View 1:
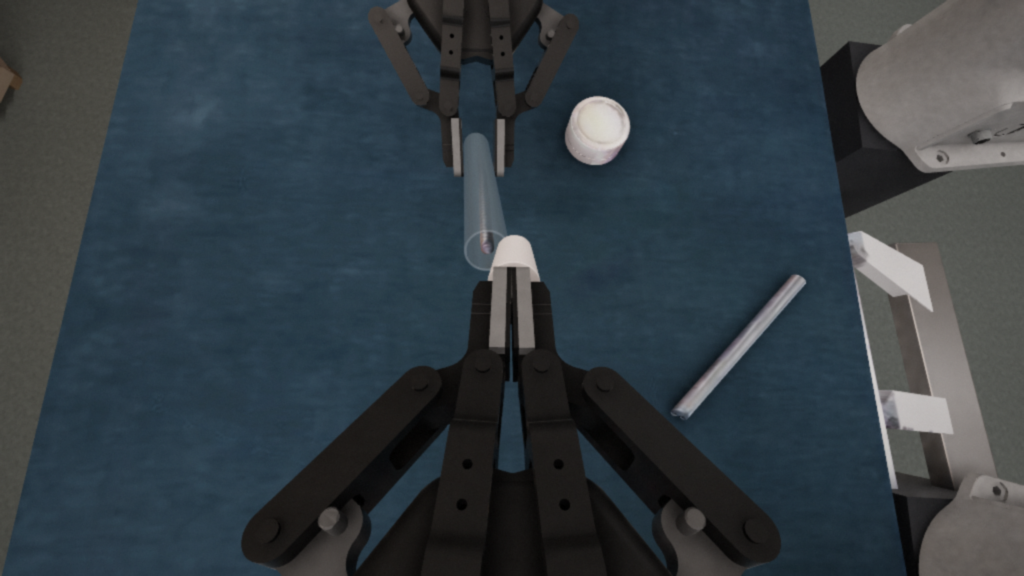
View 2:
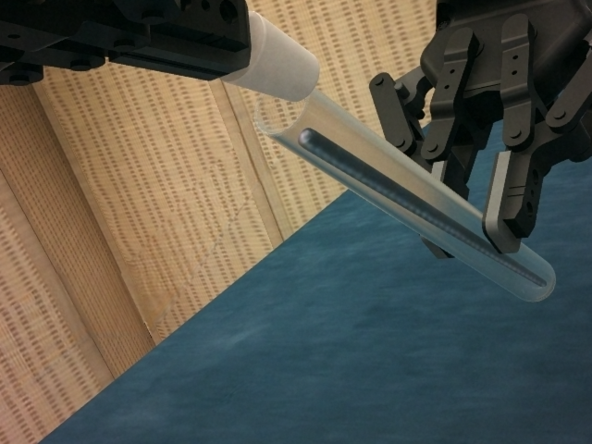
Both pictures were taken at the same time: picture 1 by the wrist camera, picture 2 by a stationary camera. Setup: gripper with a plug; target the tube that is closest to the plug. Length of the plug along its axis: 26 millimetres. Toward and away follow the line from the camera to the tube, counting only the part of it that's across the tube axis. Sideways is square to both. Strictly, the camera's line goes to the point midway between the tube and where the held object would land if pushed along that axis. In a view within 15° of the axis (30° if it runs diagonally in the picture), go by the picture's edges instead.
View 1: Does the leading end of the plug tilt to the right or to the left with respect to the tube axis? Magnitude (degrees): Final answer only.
7° right
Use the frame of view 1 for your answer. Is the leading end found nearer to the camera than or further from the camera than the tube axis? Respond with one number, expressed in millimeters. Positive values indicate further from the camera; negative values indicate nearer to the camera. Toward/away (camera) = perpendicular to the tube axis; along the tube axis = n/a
-1
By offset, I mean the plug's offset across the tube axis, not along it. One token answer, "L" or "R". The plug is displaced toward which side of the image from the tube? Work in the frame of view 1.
R
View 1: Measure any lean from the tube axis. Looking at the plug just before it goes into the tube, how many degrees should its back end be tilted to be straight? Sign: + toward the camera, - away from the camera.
+4°
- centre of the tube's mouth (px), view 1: (487, 251)
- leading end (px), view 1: (514, 249)
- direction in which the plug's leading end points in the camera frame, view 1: [0.01, -0.61, 0.79]
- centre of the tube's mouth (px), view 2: (280, 104)
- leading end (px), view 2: (302, 78)
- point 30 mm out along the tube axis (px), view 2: (215, 57)
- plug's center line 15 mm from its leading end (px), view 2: (265, 60)
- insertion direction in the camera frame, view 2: [0.59, 0.34, 0.73]
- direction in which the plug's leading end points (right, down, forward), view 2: [0.69, 0.23, 0.69]
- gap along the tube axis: 5 mm
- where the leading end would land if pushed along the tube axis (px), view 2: (312, 86)
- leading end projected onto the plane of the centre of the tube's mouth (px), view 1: (513, 243)
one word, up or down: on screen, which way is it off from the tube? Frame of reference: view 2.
up
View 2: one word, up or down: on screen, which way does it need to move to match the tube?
down
